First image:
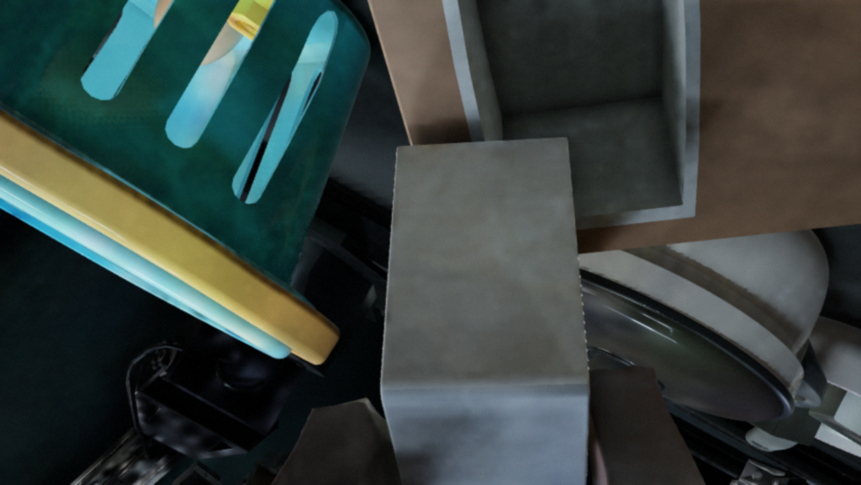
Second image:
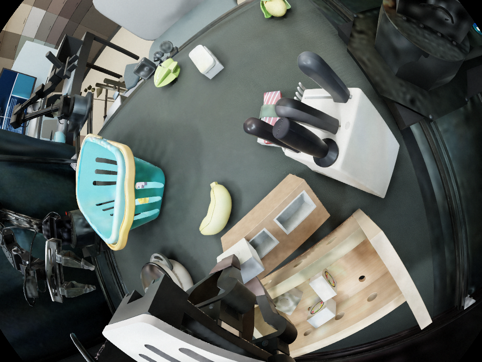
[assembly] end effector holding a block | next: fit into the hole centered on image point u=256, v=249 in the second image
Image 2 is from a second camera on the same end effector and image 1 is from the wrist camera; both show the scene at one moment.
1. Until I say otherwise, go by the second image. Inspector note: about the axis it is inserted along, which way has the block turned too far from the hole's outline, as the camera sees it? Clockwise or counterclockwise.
clockwise
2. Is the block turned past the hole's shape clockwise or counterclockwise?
clockwise
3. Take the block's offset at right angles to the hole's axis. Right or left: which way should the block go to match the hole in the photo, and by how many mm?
Right, 22.8 mm
